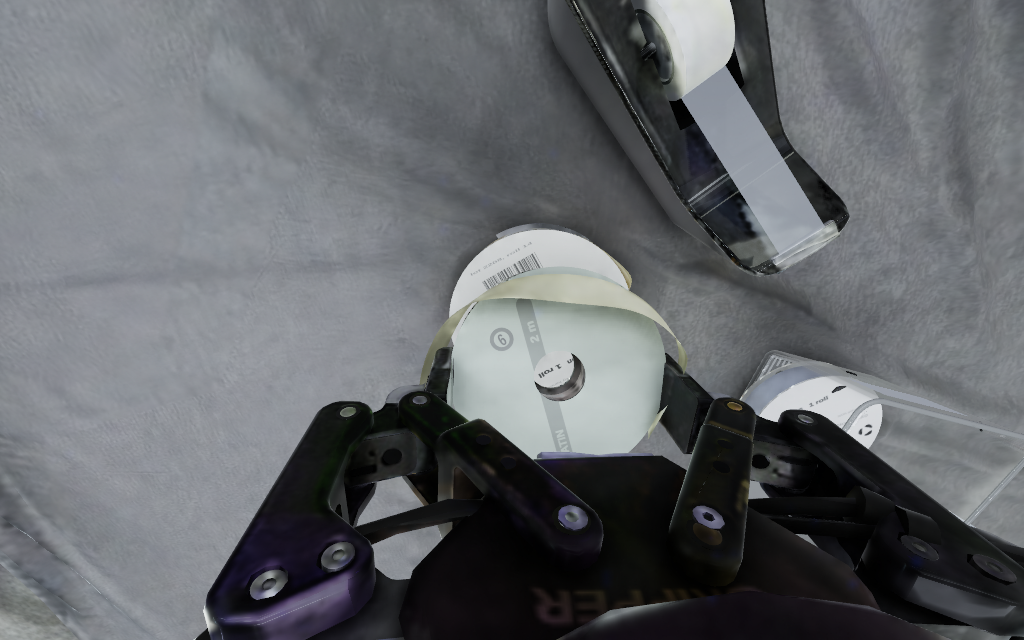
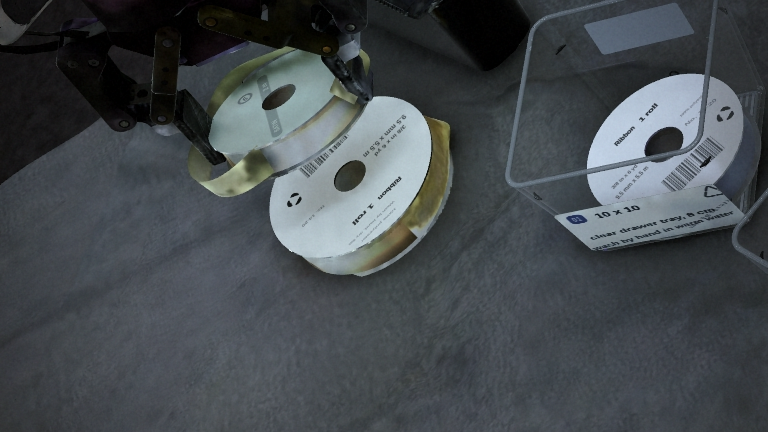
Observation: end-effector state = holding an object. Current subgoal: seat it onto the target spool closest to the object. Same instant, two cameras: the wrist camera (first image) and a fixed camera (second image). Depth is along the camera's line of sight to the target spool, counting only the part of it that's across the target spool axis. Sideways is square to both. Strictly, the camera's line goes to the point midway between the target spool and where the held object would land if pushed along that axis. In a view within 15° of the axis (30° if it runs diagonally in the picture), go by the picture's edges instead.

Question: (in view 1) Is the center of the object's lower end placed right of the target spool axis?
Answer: no
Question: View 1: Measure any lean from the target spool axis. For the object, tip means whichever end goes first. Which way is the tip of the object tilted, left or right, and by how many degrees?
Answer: Left, 6 degrees
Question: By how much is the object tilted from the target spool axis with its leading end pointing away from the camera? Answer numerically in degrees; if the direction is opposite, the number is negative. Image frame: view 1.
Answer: 14
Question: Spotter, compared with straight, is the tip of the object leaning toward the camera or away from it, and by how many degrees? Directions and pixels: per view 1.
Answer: Away from the camera, 14°
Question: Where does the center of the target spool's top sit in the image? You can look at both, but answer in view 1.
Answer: (541, 323)
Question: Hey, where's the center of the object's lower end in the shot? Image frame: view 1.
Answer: (551, 364)
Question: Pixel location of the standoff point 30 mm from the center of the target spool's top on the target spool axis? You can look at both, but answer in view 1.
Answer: (548, 347)
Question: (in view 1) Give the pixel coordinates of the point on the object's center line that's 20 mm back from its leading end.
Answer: (559, 376)
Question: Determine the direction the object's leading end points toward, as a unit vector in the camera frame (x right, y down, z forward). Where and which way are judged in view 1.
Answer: [-0.07, -0.11, 0.99]
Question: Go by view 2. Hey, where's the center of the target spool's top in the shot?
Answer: (348, 175)
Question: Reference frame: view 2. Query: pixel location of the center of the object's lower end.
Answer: (298, 126)
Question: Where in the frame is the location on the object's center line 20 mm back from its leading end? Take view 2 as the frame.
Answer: (278, 96)
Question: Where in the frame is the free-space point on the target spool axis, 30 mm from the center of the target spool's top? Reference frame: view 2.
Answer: (317, 143)
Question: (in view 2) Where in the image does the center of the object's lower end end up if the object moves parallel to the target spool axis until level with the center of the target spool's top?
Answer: (347, 176)
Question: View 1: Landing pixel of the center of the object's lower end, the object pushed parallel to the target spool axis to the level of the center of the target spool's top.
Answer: (539, 324)
